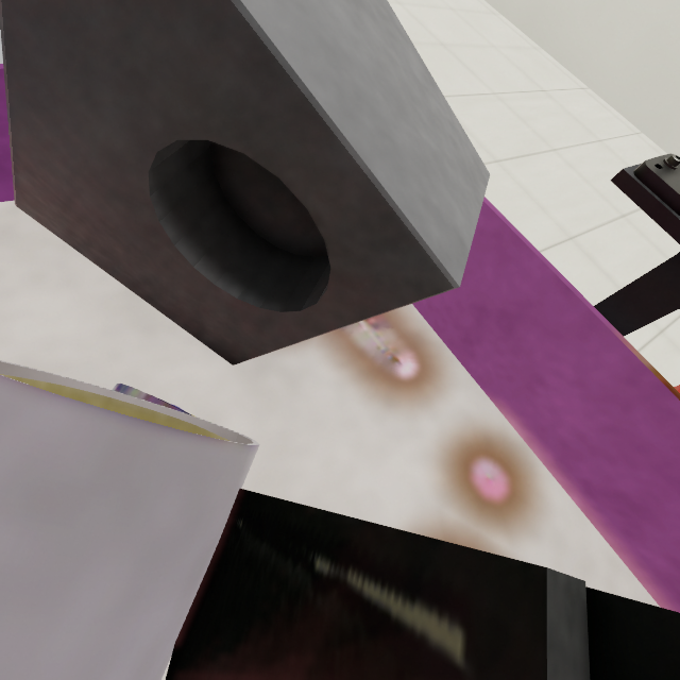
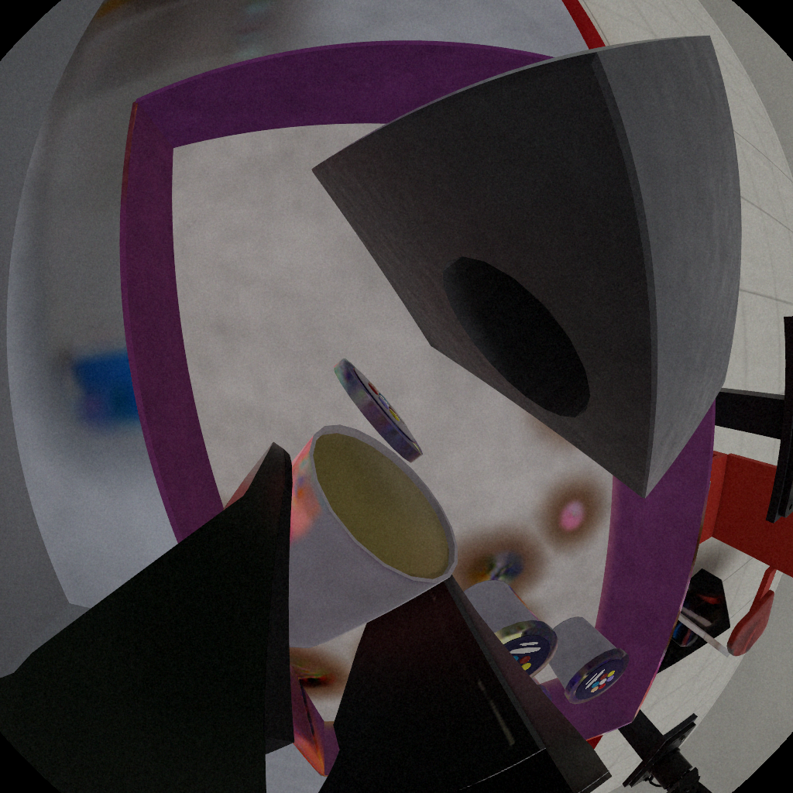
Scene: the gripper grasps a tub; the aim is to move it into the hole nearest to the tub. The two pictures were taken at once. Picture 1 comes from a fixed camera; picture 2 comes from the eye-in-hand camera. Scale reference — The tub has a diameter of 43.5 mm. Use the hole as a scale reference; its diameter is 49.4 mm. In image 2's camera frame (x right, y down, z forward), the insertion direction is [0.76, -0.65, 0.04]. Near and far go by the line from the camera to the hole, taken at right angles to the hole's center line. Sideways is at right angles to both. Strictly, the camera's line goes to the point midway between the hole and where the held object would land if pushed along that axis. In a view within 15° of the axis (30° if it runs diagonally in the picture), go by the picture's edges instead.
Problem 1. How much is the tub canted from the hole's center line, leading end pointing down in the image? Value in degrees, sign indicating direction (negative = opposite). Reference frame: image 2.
-2

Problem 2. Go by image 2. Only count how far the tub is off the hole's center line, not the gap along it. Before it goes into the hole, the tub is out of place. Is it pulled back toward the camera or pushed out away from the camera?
Pulled back

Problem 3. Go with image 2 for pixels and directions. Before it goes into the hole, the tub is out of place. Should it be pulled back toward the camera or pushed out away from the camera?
Pushed out

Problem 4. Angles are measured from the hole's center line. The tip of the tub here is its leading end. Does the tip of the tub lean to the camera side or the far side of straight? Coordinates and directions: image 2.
It leans to the camera side, by 17°.

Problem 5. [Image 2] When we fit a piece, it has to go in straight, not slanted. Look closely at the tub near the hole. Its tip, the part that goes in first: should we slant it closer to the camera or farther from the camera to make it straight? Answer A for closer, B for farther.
B
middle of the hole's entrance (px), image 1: x=239, y=243
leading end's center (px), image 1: x=133, y=403
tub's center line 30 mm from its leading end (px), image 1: x=36, y=604
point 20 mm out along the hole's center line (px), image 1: x=192, y=298
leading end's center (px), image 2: x=391, y=497
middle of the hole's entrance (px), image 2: x=510, y=342
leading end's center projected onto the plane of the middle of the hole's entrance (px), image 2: x=539, y=364
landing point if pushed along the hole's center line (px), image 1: x=266, y=237
